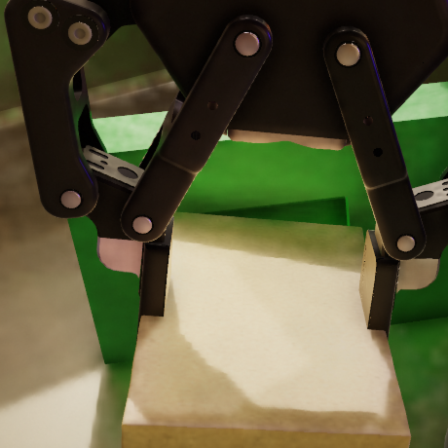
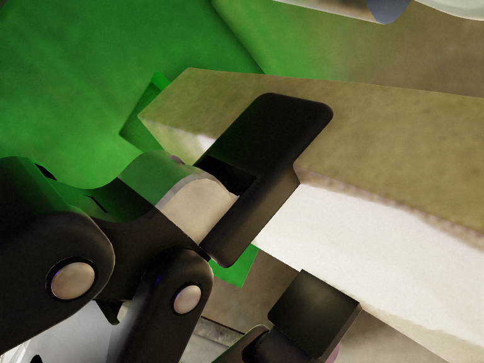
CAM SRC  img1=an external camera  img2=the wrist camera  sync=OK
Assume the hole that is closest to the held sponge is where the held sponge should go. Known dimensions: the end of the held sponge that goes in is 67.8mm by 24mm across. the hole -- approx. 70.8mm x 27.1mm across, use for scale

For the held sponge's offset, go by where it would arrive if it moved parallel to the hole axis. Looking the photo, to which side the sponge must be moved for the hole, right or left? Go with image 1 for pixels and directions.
Left

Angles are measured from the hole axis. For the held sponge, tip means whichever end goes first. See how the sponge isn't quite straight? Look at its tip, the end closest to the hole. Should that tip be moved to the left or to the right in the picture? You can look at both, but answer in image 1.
Left

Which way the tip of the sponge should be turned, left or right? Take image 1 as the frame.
It should be turned to the left.

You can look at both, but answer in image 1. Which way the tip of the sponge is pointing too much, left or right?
It points too much to the right.

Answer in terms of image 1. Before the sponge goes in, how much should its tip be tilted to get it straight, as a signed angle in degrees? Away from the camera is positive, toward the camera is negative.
-8°

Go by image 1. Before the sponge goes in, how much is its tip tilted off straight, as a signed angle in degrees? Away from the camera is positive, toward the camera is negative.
+8°

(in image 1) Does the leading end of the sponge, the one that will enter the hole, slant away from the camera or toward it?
away

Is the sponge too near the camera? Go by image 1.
Yes

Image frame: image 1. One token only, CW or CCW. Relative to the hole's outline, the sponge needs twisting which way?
CCW
